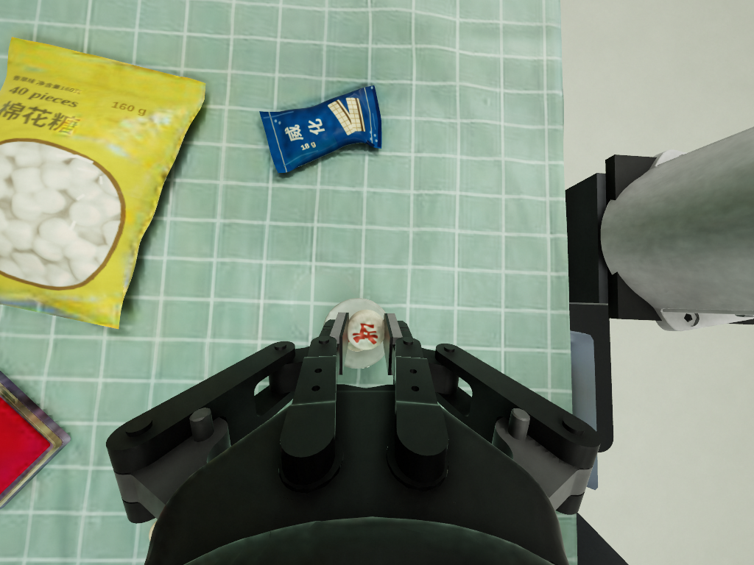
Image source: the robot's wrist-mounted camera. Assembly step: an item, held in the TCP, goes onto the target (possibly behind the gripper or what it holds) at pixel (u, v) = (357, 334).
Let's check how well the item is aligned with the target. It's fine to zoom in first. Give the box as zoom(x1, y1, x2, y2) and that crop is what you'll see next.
zoom(320, 280, 420, 380)
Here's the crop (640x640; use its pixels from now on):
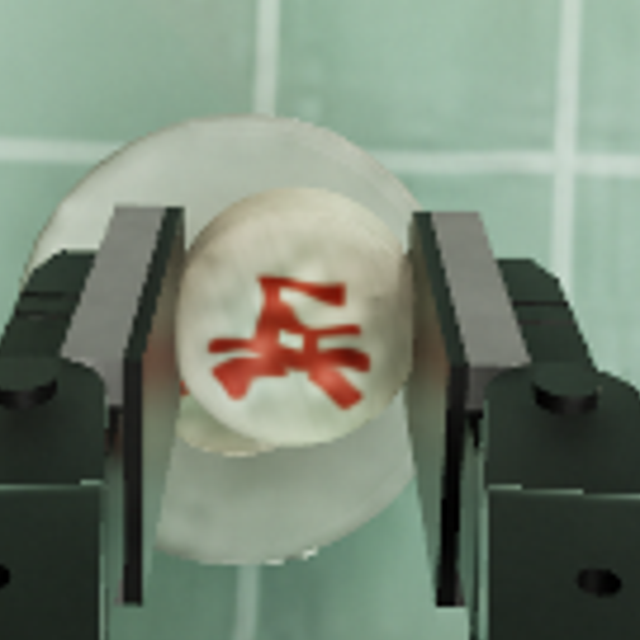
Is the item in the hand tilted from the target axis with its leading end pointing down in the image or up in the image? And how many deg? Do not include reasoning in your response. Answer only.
up, 15°
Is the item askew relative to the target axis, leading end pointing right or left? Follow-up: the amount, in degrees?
0°
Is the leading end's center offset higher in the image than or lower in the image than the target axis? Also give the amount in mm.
higher, 8.3 mm
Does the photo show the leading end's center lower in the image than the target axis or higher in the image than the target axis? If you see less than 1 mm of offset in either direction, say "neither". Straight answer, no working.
higher
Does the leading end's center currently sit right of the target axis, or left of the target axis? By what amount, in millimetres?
right, 6.8 mm
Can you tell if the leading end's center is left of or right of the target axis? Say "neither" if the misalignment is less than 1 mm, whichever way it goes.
right
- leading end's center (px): (295, 295)
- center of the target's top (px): (238, 349)
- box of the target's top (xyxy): [130, 242, 343, 456]
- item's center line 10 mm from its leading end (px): (295, 334)
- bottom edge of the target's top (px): (238, 458)
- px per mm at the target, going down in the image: 8.7
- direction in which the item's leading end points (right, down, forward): [-0.04, -0.20, 0.98]
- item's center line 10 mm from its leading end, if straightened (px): (294, 308)
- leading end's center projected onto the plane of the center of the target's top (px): (297, 277)
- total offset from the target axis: 10.7 mm
